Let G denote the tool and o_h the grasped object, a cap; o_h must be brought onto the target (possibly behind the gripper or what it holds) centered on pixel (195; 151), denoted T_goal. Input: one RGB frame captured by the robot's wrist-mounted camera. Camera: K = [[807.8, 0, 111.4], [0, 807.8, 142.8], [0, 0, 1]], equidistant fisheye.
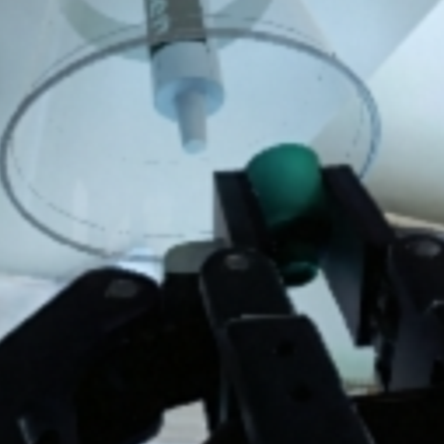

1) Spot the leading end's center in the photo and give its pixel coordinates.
(280, 168)
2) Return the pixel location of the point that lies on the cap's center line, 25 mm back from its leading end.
(293, 265)
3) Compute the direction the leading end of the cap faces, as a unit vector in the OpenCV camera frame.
[0.03, -0.74, 0.67]
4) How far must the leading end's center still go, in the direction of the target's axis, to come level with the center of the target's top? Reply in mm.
13.0 mm
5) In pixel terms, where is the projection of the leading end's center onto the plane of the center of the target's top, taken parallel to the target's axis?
(270, 122)
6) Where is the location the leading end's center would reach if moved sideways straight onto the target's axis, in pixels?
(201, 197)
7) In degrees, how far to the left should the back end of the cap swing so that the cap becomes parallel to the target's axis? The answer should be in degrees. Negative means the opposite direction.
-3
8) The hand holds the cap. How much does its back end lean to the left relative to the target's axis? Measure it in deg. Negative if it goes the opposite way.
3
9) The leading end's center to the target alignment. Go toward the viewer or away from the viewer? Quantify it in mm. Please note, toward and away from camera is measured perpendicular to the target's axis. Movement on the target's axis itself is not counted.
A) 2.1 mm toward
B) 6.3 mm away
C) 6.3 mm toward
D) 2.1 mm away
B
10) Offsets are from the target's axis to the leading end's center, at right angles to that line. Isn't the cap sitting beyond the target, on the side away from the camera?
No
